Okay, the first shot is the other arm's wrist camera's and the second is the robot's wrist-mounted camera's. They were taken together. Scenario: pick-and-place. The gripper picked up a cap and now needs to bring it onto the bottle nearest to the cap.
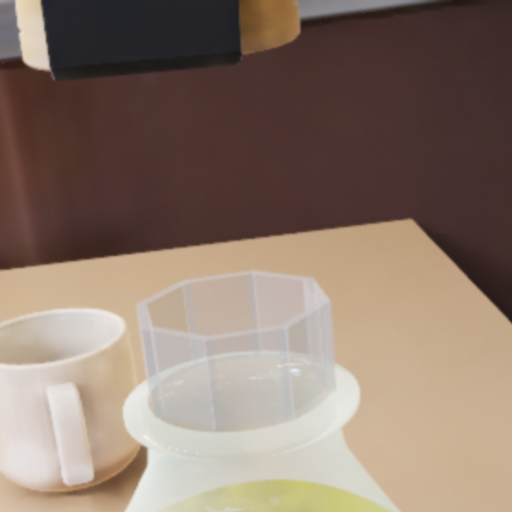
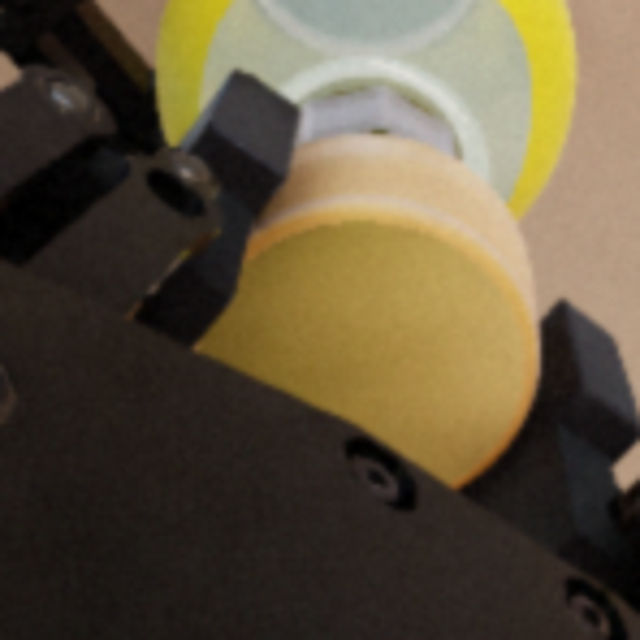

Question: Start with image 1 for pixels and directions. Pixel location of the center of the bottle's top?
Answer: (231, 302)
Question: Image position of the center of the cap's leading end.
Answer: (162, 49)
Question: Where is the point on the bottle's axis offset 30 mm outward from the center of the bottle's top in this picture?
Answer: (205, 63)
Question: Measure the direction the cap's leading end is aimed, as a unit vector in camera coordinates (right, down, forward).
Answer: [0.09, 0.90, 0.42]
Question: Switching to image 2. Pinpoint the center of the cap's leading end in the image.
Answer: (364, 288)
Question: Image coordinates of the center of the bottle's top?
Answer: (364, 219)
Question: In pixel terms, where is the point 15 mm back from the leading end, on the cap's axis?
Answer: (361, 365)
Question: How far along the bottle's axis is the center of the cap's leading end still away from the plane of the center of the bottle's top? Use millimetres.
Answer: 32.6 mm
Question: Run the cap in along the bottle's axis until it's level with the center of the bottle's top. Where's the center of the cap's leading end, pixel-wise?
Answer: (365, 171)
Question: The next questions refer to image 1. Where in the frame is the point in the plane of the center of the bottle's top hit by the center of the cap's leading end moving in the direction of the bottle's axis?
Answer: (194, 316)
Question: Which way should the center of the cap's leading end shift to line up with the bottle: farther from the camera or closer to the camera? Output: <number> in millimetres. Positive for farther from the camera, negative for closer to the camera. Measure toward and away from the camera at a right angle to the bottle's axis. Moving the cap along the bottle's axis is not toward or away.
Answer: 3.7
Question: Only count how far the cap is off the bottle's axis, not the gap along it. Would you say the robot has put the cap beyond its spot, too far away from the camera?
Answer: No
